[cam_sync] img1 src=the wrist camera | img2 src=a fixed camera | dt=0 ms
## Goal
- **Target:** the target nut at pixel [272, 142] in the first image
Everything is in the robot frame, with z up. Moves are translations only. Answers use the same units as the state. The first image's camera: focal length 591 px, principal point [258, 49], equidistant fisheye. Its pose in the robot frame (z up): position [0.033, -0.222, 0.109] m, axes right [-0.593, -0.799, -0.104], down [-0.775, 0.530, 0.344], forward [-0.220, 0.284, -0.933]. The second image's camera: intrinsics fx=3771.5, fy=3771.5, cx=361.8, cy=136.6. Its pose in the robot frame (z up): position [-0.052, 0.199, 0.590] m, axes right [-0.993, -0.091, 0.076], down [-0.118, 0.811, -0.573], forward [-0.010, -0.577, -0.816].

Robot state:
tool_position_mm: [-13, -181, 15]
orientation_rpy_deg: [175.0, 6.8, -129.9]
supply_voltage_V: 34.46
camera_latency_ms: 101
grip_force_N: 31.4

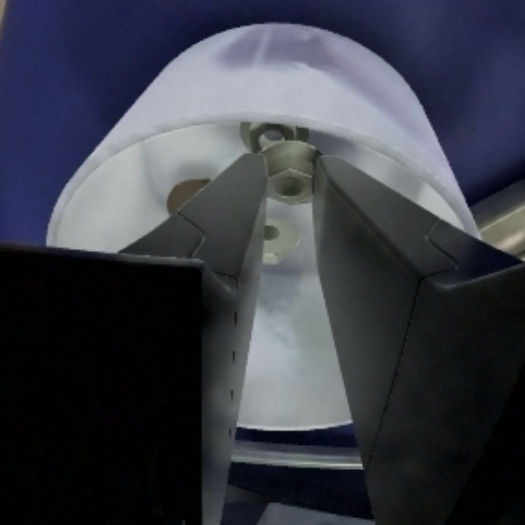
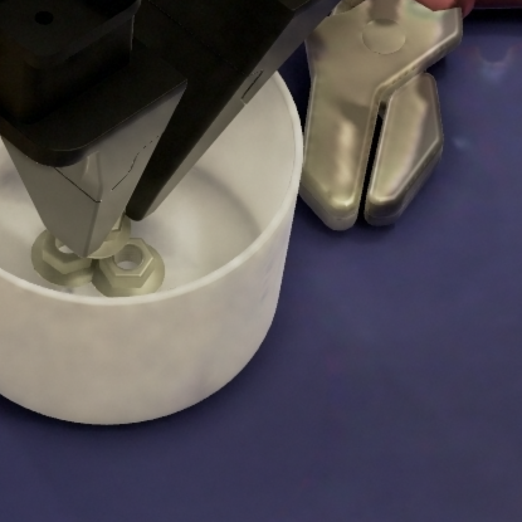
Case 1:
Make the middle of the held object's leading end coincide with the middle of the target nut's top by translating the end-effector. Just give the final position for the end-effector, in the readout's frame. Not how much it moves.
[-9, -180, 11]
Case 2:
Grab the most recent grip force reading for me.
31.4 N
